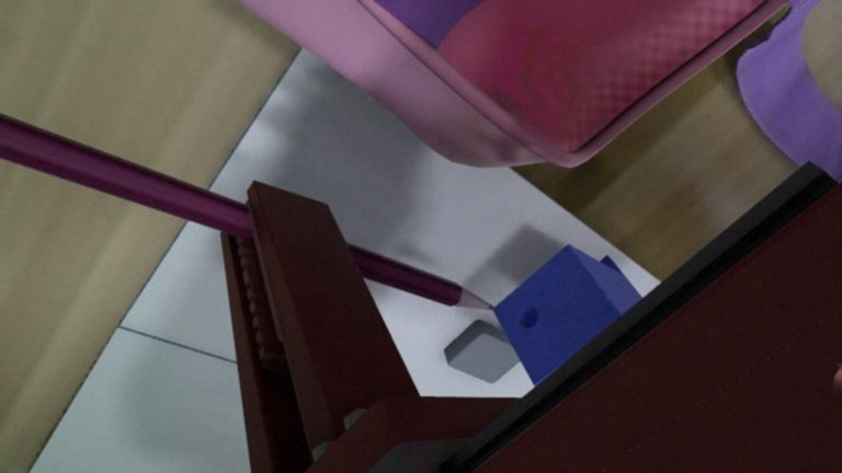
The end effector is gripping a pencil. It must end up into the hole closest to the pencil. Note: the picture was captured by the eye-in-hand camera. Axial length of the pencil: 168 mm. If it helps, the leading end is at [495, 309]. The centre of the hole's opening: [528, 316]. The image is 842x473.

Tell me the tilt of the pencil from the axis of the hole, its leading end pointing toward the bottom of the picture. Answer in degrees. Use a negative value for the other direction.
1
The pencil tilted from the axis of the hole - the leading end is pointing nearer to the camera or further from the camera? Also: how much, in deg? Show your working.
If it were straight, the pencil would be seen about 36° from end-on
It's seen about 43° from end-on
Its tail end leans 43 - 36 = 7° further from the camera, so its leading end points nearer to the camera
=> Nearer, 7 degrees
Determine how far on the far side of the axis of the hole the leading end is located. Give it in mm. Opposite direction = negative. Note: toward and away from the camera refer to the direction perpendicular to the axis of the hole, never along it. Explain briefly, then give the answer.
Leading end at [495, 309], hole at [528, 316]
Gap along the axis ≈ 22.0 mm
Pushed straight in, it lands at [527, 319]
Its miss has a component of 0.7 px nearer to the camera
Scale that way ≈ 2.22 px/mm
Offset = 0.7 / 2.22 = 0.3 mm
=> -0.3
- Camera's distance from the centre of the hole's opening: 19.9 cm
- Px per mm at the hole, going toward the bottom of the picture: 2.6
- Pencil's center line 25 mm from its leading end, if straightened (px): [451, 295]
